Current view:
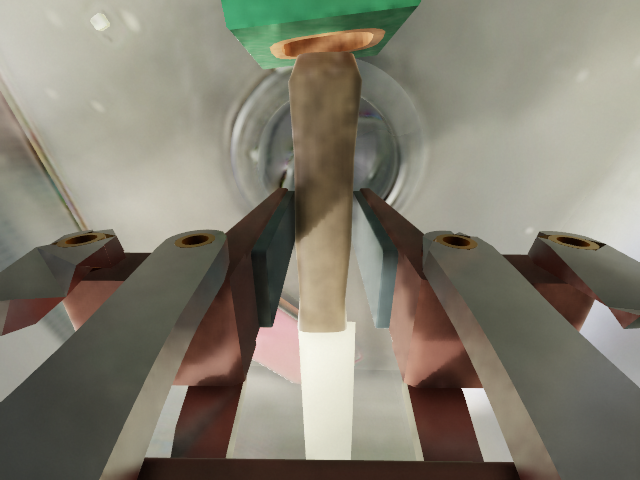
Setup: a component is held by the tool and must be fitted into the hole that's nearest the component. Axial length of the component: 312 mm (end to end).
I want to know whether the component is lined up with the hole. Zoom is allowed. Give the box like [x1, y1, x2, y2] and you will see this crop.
[150, 0, 470, 320]
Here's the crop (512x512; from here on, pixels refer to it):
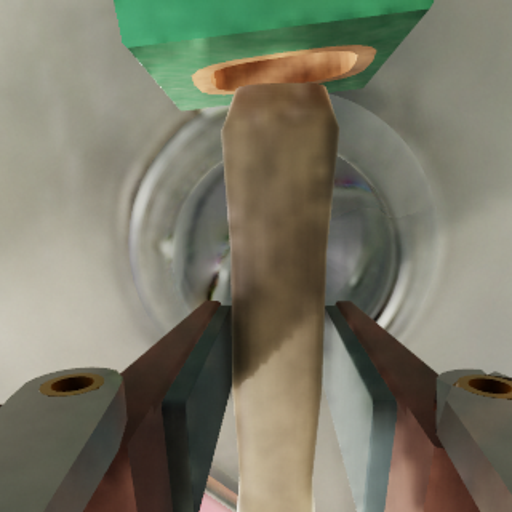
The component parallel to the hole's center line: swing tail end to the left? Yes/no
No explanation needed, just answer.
No
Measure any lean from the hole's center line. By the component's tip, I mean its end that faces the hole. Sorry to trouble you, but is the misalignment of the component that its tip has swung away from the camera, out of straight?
Yes
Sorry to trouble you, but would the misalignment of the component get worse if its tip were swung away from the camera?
Yes
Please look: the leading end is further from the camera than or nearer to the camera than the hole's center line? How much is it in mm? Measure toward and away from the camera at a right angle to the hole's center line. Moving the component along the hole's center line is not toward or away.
Further, 3 mm
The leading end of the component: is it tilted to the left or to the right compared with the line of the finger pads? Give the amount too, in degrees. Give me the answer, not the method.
0°
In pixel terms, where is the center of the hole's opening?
(282, 73)
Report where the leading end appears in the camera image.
(281, 86)
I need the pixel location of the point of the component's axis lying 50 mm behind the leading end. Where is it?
(278, 327)
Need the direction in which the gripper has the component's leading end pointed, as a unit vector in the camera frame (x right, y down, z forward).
[0.01, -0.94, -0.34]
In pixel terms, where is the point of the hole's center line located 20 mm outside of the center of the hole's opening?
(291, 184)
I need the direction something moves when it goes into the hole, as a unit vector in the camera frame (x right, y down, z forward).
[-0.11, -0.91, -0.39]
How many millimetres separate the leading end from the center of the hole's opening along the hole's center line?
2 mm
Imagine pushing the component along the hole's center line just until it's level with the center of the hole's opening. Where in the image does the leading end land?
(280, 77)
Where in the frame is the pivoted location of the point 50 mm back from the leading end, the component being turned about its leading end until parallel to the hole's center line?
(301, 323)
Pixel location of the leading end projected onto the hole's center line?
(283, 82)
